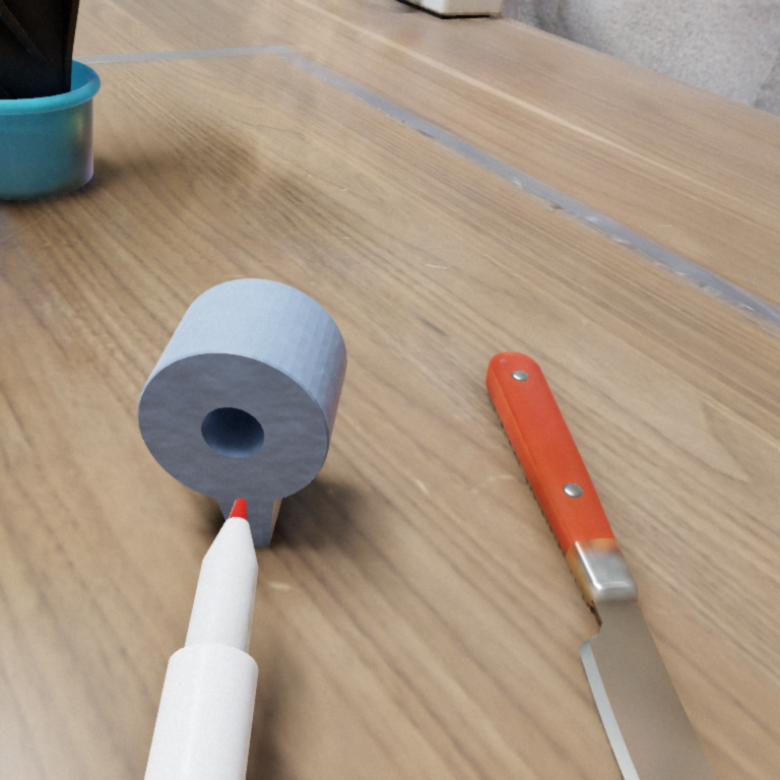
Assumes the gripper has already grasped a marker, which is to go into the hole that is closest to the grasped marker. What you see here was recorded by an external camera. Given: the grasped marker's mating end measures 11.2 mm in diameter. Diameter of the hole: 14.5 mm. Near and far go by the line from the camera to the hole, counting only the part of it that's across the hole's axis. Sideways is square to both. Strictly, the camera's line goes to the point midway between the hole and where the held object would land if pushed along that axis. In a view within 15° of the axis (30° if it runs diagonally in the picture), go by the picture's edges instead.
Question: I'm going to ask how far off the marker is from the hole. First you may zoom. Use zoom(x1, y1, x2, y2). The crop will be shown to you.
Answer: zoom(100, 320, 430, 650)
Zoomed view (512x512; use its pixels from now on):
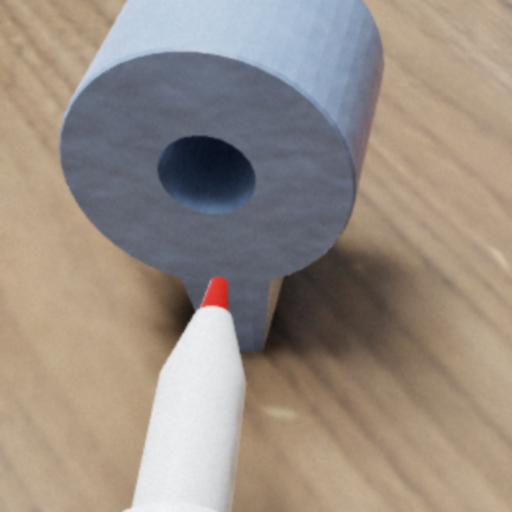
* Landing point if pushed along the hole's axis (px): [246, 197]

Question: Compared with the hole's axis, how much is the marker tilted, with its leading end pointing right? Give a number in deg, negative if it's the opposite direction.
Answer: -7
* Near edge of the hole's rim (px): [219, 139]
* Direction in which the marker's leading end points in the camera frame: [0.00, -0.69, 0.73]

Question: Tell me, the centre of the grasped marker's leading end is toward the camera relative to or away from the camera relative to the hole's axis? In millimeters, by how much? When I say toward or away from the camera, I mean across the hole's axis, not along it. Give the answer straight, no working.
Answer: Away, 1.5 mm

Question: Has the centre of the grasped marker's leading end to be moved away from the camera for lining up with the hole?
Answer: No

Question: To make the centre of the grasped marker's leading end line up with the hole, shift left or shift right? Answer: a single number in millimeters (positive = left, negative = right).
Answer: 6.6

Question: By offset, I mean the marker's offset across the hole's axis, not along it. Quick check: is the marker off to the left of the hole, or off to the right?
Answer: It's off to the right.

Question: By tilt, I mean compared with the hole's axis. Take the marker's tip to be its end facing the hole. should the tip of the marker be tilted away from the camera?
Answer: yes

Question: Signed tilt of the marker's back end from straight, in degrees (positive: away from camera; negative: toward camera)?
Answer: +6°
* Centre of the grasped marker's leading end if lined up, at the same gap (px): [176, 254]
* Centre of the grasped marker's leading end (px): [220, 276]
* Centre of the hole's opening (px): [206, 175]
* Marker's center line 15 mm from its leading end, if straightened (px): [193, 356]
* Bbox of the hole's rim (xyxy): [157, 135, 256, 214]
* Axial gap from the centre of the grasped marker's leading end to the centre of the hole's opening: 17.3 mm
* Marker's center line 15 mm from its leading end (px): [205, 367]
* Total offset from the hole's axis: 6.7 mm
